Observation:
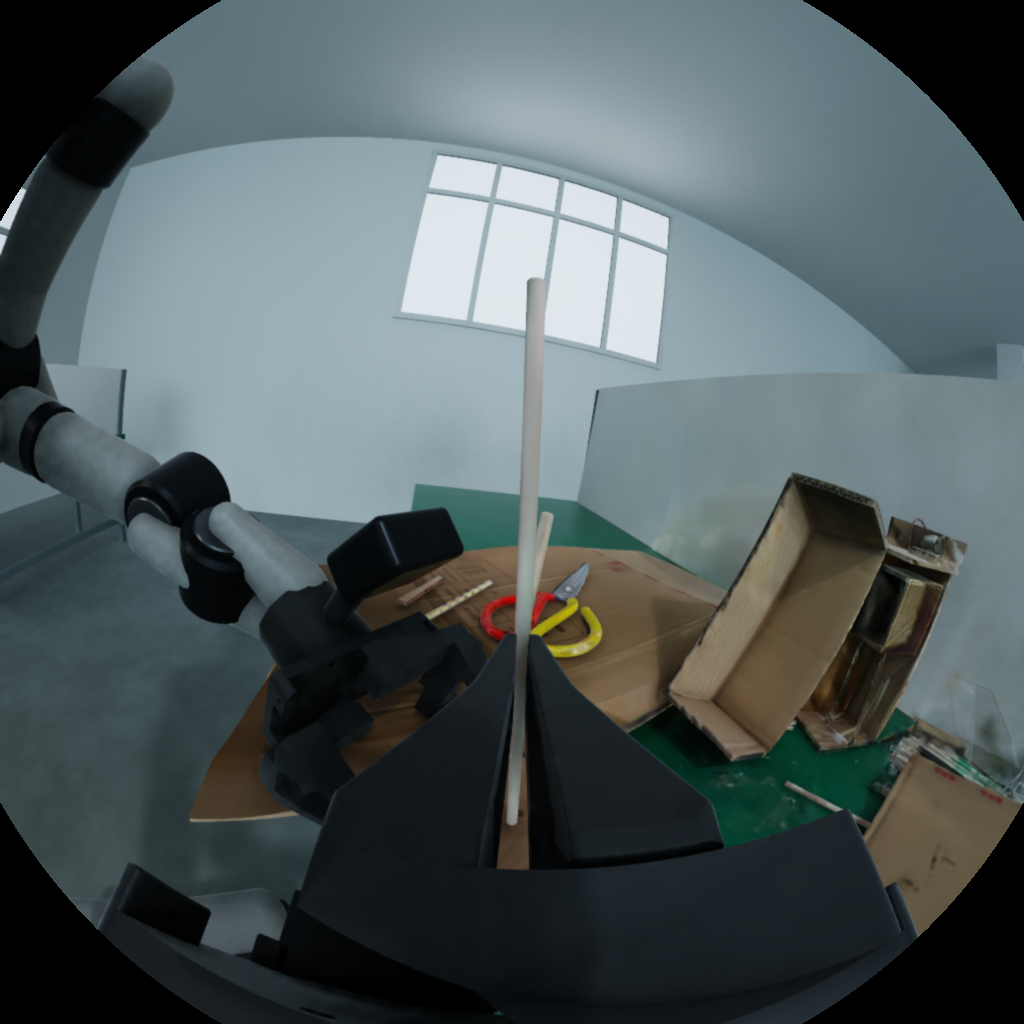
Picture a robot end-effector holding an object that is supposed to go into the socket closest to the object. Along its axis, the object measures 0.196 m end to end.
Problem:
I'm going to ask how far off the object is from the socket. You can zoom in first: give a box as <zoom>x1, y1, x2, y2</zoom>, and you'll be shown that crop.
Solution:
<zoom>470, 780, 570, 880</zoom>
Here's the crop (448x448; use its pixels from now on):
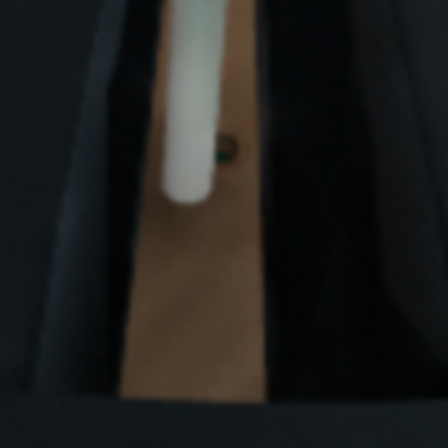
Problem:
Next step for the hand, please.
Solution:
Swing the object's upper end 5 degrees to the right and 6 degrees further from the camera, pivoting on its bottom. Move the object 2 mm to the right and 8 mm further from the camera. Then push it straight in.
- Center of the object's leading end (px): (186, 187)
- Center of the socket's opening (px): (217, 146)
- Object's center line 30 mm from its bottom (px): (197, 25)
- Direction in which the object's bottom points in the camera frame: [-0.03, 0.96, 0.28]
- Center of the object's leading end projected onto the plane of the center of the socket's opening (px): (182, 203)
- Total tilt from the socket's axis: 8 degrees
